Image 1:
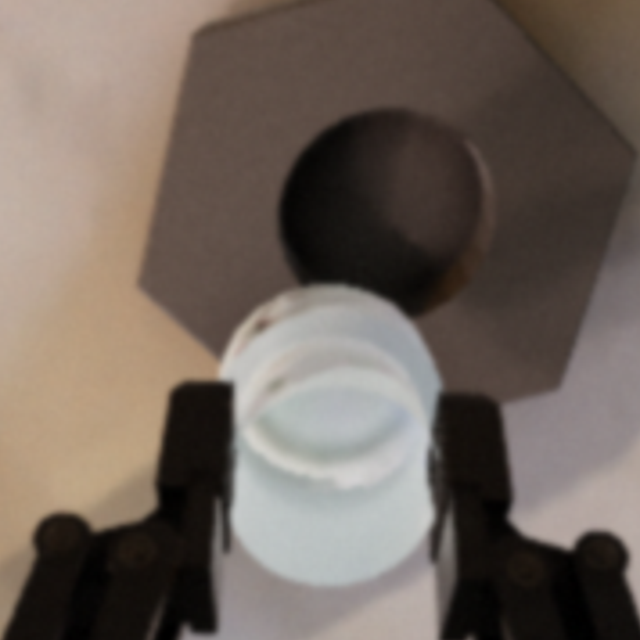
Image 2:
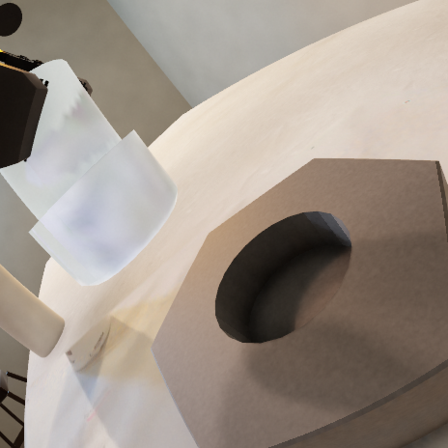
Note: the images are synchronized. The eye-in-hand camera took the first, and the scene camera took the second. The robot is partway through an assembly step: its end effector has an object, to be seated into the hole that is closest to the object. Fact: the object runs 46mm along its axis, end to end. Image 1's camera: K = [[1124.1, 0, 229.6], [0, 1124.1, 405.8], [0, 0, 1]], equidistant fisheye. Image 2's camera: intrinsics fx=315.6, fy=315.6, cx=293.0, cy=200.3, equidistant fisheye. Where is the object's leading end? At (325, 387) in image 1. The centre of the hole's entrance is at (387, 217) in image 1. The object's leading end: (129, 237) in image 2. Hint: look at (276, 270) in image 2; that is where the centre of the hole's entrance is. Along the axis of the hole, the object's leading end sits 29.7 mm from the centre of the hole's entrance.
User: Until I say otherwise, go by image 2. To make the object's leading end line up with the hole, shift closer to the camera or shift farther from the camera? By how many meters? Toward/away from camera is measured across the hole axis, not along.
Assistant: closer, 0.0179 m

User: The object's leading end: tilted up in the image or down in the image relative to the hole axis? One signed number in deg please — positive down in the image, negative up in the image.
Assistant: 3

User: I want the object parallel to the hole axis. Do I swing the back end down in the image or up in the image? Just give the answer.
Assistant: down

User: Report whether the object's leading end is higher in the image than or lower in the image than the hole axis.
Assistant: lower

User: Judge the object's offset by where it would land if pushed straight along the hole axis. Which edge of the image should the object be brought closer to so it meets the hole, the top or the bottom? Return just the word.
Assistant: top

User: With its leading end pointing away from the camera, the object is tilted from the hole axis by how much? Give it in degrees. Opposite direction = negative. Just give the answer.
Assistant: 0
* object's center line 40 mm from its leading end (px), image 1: (329, 478)
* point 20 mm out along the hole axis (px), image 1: (396, 243)
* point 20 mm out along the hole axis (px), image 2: (226, 220)
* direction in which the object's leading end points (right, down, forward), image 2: [0.51, 0.73, 0.47]
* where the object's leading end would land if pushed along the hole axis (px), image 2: (204, 300)
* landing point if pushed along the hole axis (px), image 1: (321, 332)

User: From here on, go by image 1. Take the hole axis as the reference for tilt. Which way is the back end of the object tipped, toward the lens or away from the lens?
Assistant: Toward the lens

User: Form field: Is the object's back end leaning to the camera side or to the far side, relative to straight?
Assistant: The back end leans 3° to the camera side.

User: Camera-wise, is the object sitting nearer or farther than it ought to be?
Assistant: farther

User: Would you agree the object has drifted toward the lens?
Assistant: No
